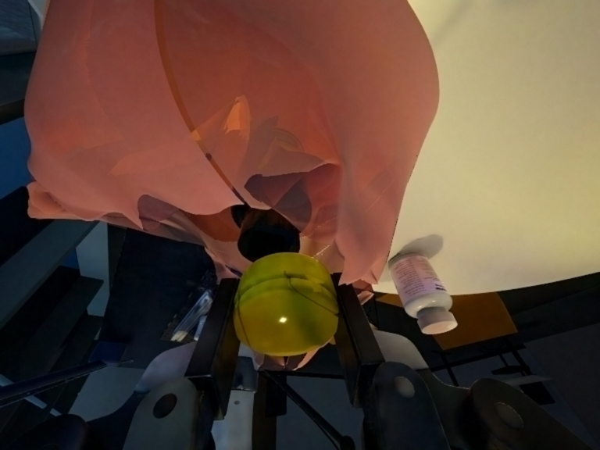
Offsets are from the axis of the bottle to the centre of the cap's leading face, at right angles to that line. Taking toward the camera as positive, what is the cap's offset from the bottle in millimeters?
4 mm

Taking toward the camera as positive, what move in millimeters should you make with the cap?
-4 mm

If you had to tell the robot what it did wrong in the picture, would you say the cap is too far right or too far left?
I'd say it's too far right.

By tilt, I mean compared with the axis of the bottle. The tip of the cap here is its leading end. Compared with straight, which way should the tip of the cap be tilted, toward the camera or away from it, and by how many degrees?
Toward the camera, 15°

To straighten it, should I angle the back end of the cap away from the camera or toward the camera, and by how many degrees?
Away from the camera, 15 degrees

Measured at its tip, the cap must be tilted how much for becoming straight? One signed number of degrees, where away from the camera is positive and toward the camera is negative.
-15°
